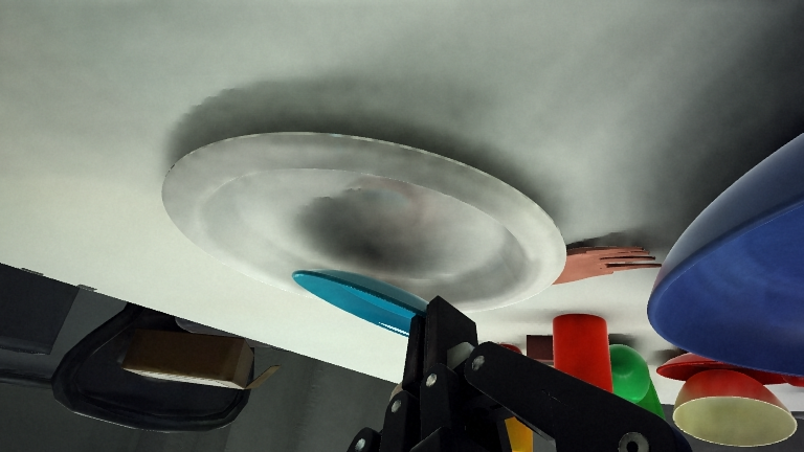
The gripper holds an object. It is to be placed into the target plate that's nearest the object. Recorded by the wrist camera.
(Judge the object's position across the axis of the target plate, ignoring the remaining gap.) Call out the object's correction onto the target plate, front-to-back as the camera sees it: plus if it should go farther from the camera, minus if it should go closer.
-18.5 mm
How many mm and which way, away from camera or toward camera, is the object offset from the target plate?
18.5 mm away from the camera.
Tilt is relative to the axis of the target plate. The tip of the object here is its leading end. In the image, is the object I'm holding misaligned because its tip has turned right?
Yes
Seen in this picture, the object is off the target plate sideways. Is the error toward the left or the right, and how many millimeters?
Toward the right, 15.7 mm
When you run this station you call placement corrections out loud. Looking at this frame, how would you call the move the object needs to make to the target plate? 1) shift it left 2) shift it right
1
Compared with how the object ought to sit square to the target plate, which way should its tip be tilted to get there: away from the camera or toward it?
Away from the camera
